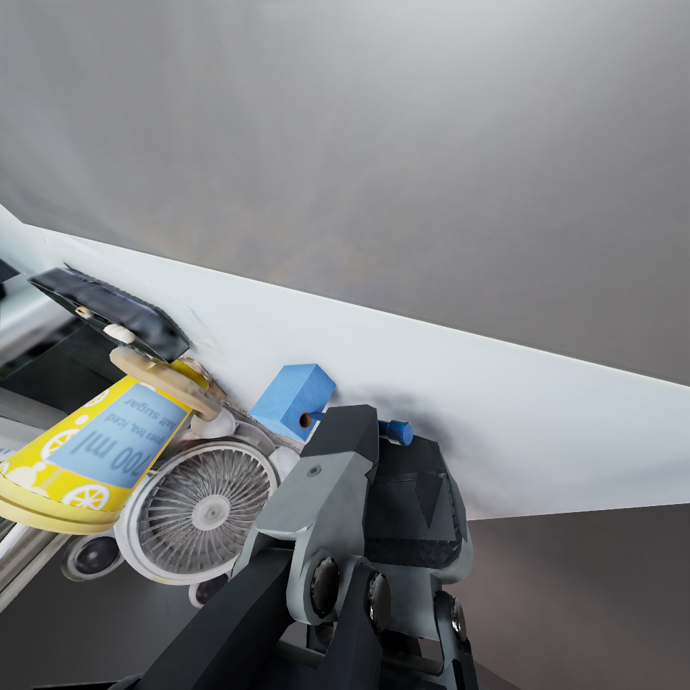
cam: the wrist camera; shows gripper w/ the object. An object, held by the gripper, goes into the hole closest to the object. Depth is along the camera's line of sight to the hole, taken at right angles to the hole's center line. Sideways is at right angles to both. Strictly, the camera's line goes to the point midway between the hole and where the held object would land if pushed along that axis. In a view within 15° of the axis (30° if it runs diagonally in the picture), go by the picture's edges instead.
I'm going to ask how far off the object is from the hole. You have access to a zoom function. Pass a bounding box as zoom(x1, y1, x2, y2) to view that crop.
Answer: zoom(250, 370, 350, 470)
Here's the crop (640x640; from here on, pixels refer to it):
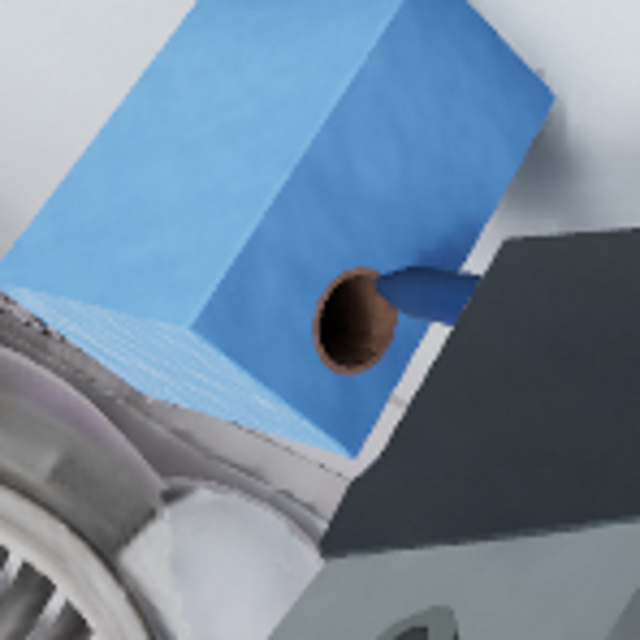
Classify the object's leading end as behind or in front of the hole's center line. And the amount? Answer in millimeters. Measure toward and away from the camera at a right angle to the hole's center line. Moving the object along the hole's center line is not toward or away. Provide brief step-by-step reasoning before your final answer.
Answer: Leading end at (382, 284), hole at (356, 320)
Gap along the axis ≈ 0.4 mm
Pushed straight in, it lands at (380, 283)
Its miss has a component of 15.3 px away from the viewer
Scale that way ≈ 9.93 px/mm
Offset = 15.3 / 9.93 = 1.5 mm
Answer: 1.5 mm behind
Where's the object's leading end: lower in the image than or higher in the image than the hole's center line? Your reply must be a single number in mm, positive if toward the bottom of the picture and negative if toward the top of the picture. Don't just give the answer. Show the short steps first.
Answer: Leading end at (382, 284), hole at (356, 320)
Gap along the axis ≈ 0.4 mm
Pushed straight in, it lands at (380, 283)
Its miss has a component of 40.7 px toward the top of the picture
Scale that way ≈ 13.17 px/mm
Offset = 40.7 / 13.17 = 3.1 mm
Answer: -3.1
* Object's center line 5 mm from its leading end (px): (422, 292)
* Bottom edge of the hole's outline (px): (345, 368)
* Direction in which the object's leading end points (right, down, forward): [-0.72, 0.08, 0.69]
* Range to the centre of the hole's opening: 12.6 cm
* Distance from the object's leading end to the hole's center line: 3.5 mm
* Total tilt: 1°
